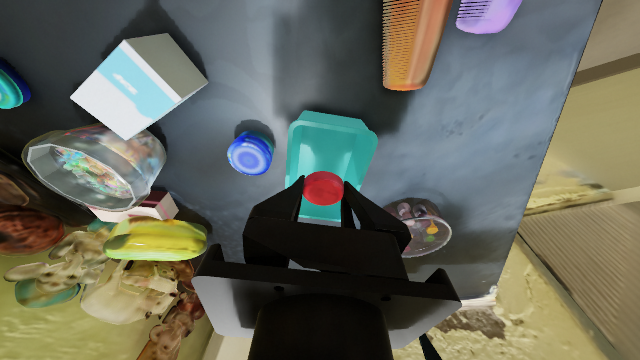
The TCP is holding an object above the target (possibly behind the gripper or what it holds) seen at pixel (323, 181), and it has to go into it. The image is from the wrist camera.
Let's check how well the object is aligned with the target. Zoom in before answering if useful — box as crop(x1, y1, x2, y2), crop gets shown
crop(240, 90, 400, 250)
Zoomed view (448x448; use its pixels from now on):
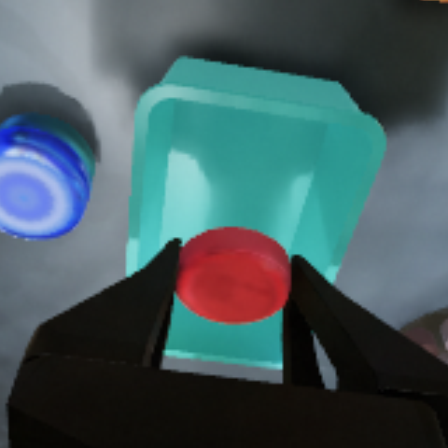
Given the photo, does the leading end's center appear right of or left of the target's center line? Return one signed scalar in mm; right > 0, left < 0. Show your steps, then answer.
Leading end at (233, 266), target at (234, 256)
Gap along the axis ≈ 5.5 mm
Pushed straight in, it lands at (233, 254)
Its miss has a component of 0.6 px left
Scale that way ≈ 3.14 px/mm
Offset = 0.6 / 3.14 = 0.2 mm
So: -0.2
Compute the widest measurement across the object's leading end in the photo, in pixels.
114 px
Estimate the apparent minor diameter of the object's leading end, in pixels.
76 px
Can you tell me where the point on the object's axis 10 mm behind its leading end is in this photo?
(232, 291)
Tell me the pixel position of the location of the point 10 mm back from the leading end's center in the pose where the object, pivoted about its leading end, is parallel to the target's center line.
(232, 289)
